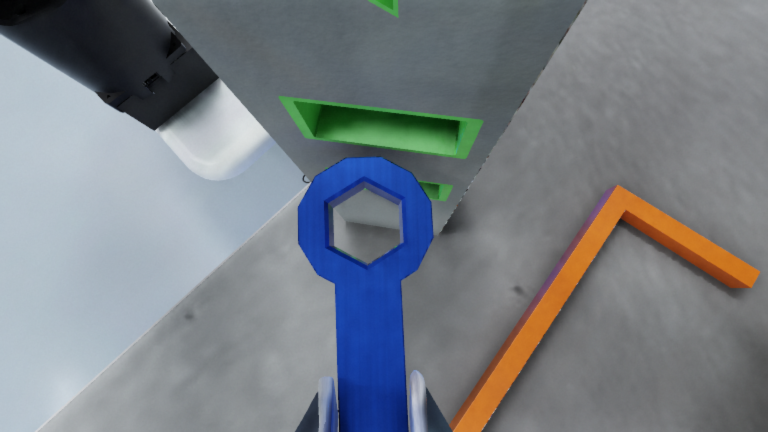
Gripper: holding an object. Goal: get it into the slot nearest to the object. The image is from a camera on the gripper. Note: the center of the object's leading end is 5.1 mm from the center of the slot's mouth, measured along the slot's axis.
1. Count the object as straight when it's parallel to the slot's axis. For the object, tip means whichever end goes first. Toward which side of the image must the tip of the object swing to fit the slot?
Right

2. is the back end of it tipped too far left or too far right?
right

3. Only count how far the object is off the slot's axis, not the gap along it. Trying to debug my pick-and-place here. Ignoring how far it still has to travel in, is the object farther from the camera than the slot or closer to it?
Farther

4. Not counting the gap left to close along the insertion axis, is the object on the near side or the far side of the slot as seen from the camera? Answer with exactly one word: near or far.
far

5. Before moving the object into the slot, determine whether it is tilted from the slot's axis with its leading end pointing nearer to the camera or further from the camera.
Nearer

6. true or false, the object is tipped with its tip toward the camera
true

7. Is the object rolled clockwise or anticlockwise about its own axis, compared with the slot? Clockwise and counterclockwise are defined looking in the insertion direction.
Clockwise

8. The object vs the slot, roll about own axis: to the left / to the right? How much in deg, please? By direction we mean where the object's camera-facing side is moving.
Right, 6°
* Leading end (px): [363, 162]
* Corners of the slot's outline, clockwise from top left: [292, 100], [468, 121], [455, 155], [314, 137]
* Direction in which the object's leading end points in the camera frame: [-0.05, -0.99, 0.10]
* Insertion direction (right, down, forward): [0.17, -0.96, 0.21]
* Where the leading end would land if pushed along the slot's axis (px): [367, 143]
